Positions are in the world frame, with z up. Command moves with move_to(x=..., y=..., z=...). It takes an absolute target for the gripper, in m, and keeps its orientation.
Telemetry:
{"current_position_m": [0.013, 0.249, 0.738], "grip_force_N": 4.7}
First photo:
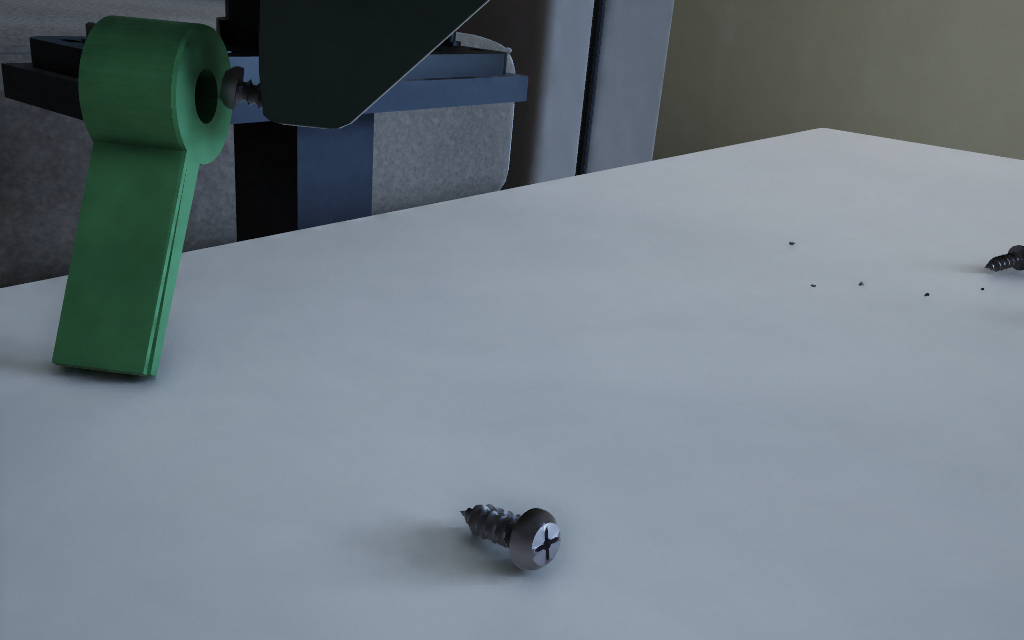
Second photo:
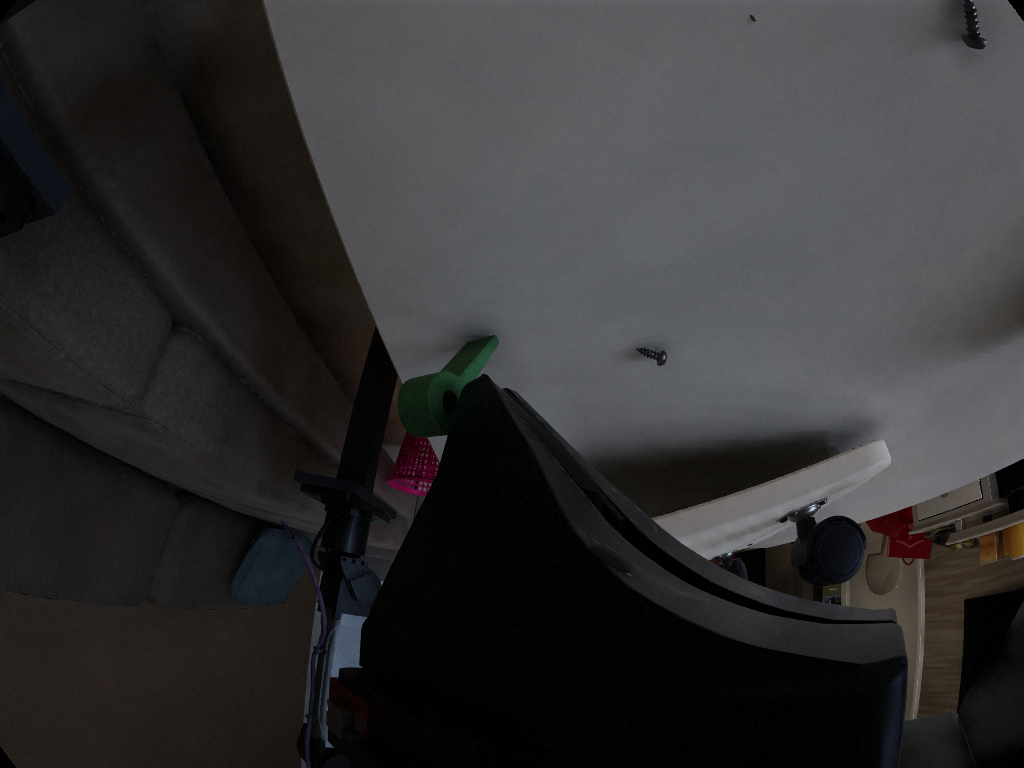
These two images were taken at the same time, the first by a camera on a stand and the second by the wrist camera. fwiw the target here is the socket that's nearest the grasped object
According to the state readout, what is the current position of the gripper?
[0.013, 0.249, 0.738]
